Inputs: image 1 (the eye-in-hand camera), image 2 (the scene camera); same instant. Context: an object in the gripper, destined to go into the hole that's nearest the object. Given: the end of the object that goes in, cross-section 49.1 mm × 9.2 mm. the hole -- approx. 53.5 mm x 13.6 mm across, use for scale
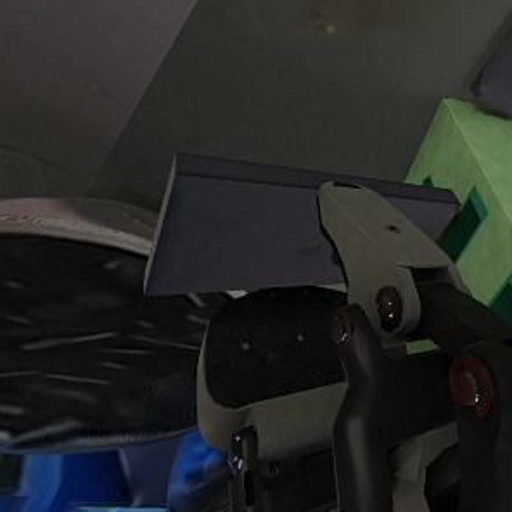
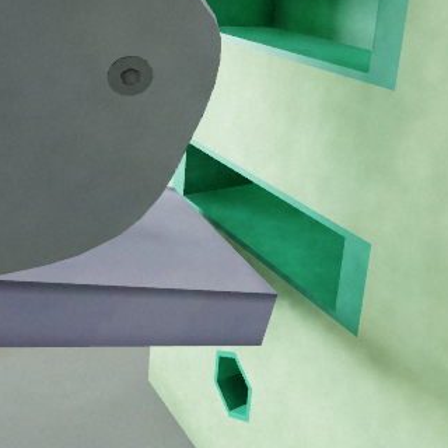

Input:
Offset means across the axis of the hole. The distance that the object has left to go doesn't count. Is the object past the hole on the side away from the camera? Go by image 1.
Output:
Yes
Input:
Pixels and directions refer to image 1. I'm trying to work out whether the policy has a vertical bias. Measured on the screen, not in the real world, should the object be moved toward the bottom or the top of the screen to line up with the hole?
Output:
Bottom
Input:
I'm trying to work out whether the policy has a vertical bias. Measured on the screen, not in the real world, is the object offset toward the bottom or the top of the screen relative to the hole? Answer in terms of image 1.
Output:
Top
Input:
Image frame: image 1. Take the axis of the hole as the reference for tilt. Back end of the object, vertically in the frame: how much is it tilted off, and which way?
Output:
5.0°, down
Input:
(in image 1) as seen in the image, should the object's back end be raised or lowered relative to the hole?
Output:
it should be raised.
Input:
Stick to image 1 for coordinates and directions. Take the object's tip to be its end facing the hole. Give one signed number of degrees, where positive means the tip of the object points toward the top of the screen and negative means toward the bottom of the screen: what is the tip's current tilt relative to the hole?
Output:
5.0
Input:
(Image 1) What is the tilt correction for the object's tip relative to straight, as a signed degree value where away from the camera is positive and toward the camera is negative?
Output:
-14.8°
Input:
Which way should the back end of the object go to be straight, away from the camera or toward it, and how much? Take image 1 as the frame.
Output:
Away from the camera, 14.8 degrees.
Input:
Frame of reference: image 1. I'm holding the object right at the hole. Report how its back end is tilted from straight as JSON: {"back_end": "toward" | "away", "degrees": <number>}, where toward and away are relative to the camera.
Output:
{"back_end": "toward", "degrees": 14.8}
